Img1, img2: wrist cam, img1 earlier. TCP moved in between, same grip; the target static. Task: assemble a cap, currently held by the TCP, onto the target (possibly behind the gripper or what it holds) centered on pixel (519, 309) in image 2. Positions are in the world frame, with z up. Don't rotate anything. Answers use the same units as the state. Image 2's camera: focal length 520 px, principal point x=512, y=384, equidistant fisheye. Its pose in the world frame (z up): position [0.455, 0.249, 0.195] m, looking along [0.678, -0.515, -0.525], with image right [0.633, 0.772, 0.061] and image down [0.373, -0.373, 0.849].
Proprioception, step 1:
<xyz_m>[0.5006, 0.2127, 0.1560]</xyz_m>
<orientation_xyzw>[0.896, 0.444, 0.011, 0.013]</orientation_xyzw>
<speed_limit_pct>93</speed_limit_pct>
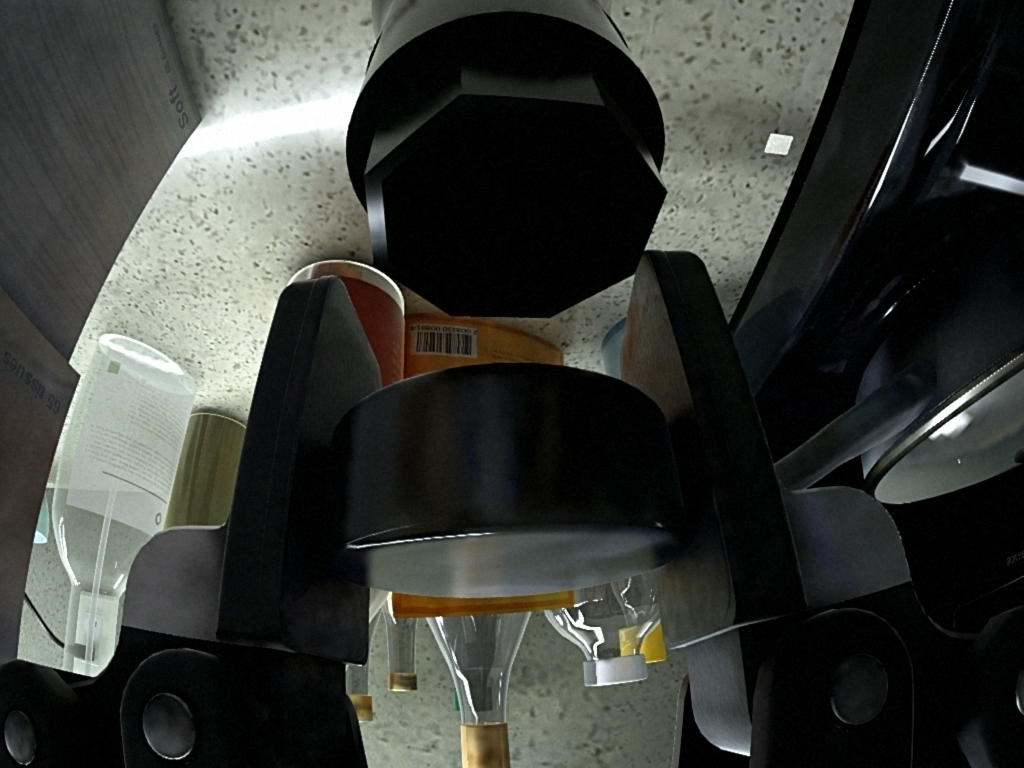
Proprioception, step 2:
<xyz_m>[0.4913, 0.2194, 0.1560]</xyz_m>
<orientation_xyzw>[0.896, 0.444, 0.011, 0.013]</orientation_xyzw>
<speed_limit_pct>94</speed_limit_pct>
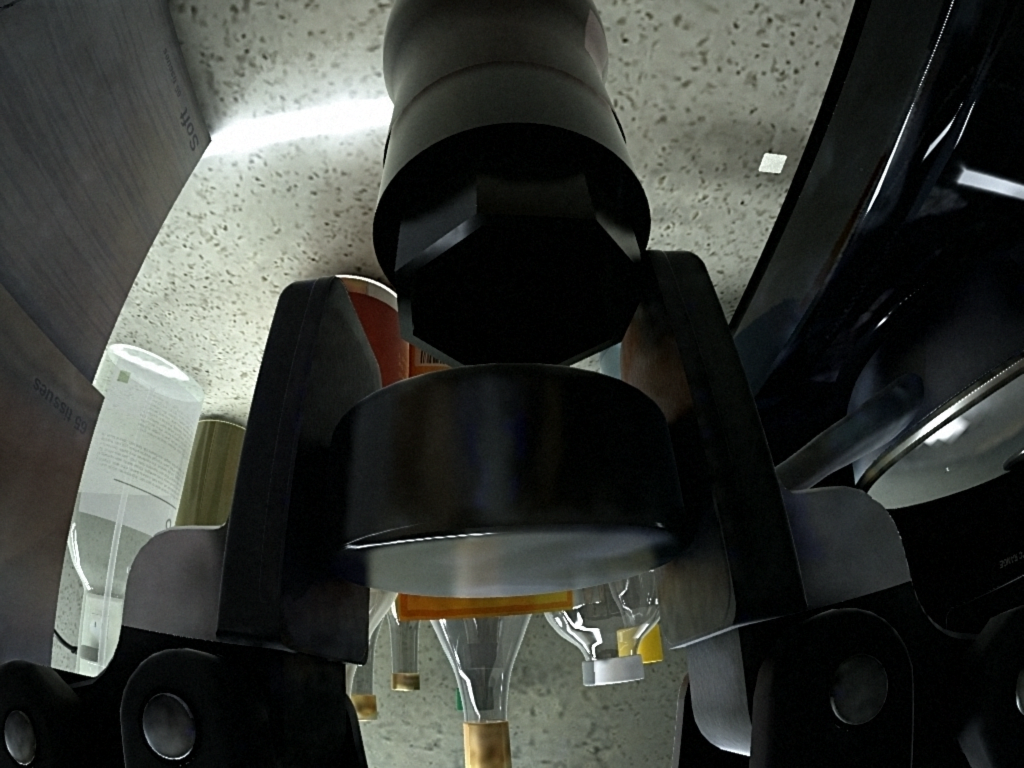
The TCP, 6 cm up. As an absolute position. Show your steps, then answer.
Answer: Now at [0.4913, 0.2194, 0.1560]
Move by [0.0000, 0.0000, 0.0600]
x: 0.4913 + 0.0000 = 0.4913
y: 0.2194 + 0.0000 = 0.2194
z: 0.1560 + 0.0600 = 0.2160
=> [0.4913, 0.2194, 0.2160]
